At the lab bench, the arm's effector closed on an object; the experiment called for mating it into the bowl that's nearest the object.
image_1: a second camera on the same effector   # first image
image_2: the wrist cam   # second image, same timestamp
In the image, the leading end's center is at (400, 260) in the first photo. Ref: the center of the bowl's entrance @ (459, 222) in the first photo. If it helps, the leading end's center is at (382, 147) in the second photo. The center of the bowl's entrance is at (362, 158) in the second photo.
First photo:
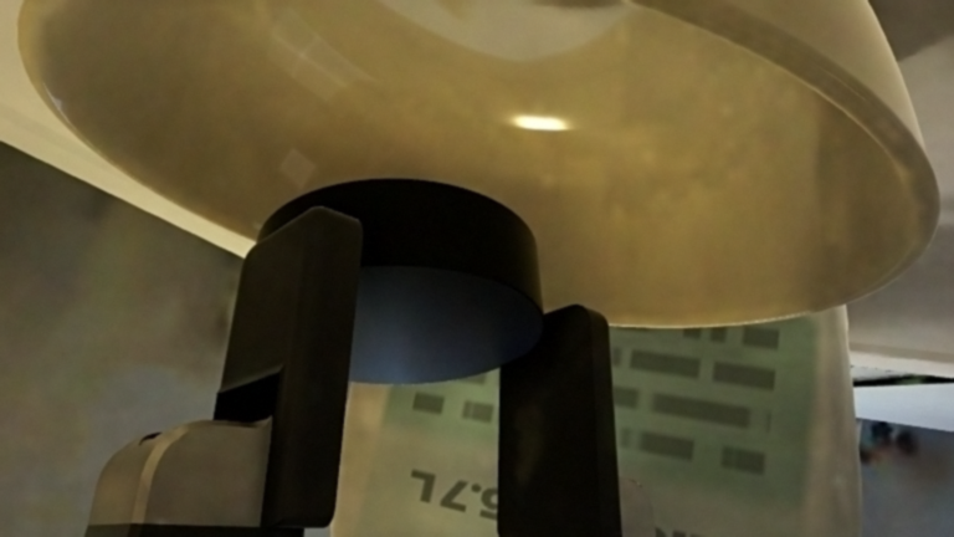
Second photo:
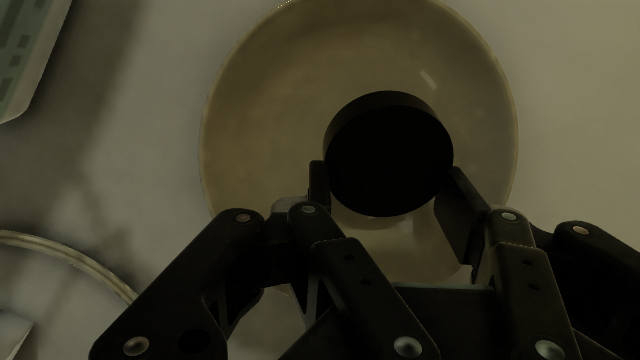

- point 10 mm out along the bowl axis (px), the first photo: (448, 275)
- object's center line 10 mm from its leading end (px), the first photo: (399, 311)
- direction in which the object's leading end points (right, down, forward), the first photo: [-0.04, -0.87, 0.49]
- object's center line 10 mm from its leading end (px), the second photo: (386, 159)
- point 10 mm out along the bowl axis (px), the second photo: (366, 163)
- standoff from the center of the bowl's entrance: 8.8 mm
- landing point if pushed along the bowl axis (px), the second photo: (378, 144)
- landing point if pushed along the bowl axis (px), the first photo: (411, 214)
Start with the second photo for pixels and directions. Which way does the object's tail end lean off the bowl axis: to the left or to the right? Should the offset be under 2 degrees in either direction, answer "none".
none
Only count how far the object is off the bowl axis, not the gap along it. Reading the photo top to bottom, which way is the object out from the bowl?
Toward the top
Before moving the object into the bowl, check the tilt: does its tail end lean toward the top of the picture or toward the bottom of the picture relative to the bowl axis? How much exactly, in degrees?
down, 20 degrees
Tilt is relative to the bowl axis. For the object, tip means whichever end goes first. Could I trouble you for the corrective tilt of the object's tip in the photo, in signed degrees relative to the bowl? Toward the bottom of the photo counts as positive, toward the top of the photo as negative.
+20°
